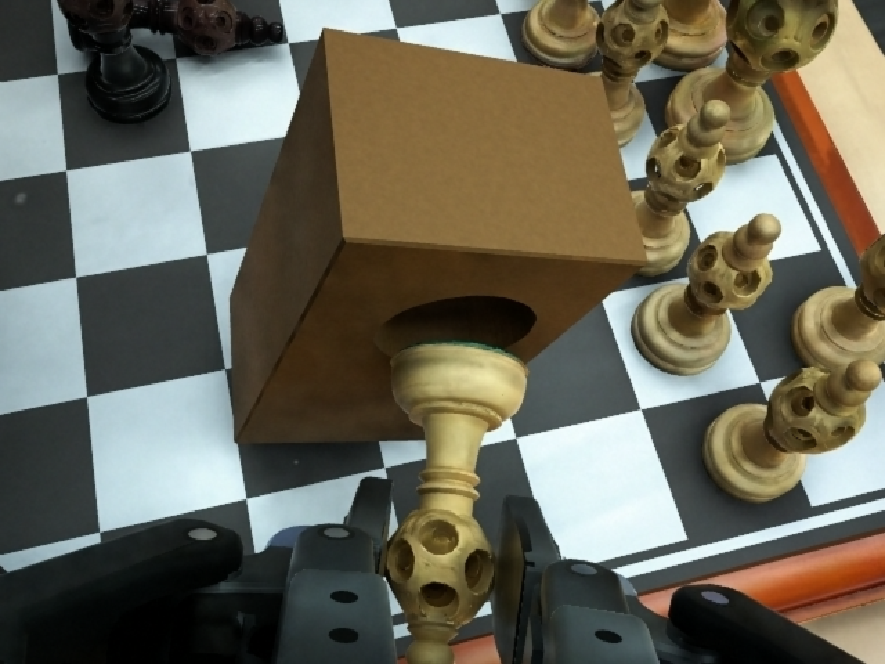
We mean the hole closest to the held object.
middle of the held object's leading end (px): (459, 364)
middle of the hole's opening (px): (455, 332)
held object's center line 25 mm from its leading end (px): (449, 480)
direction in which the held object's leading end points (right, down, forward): [0.09, -0.92, 0.38]
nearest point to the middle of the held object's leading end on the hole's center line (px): (458, 349)
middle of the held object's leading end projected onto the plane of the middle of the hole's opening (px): (457, 347)
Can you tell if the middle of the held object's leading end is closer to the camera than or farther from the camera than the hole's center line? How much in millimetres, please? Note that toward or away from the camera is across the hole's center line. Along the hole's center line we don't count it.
8.8 mm farther
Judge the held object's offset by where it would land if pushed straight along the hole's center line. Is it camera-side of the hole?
No.
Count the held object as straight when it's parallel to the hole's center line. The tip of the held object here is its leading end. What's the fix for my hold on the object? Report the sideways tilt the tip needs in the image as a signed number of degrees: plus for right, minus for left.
-13°
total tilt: 13°
